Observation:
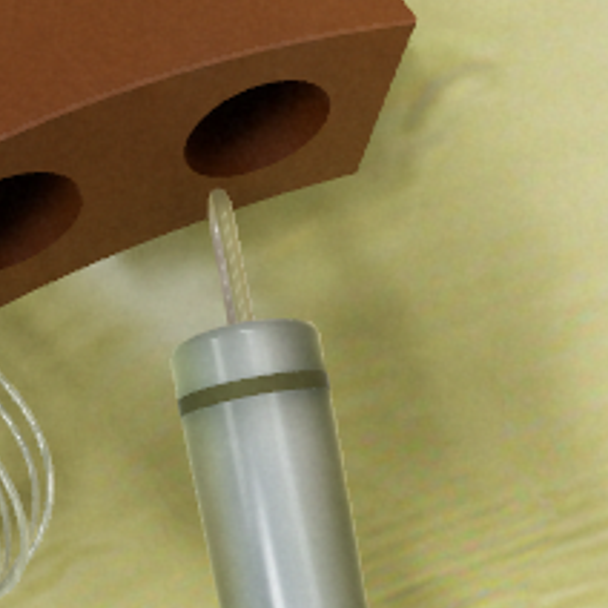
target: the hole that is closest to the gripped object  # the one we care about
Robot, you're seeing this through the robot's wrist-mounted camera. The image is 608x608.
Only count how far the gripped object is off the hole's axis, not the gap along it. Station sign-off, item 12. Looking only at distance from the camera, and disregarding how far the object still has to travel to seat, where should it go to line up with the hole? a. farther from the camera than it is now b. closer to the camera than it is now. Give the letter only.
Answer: b

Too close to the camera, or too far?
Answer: Too far.

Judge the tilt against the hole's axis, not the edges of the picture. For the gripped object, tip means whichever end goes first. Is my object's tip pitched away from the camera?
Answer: No.

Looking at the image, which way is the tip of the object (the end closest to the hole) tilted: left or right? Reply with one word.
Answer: right

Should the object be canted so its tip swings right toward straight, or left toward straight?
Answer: Left

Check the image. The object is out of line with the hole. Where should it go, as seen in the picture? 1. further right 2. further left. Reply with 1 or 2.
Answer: 1

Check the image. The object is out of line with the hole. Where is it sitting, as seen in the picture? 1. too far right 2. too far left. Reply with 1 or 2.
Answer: 2

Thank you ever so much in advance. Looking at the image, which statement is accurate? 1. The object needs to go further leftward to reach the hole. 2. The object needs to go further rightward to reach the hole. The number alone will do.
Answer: 2
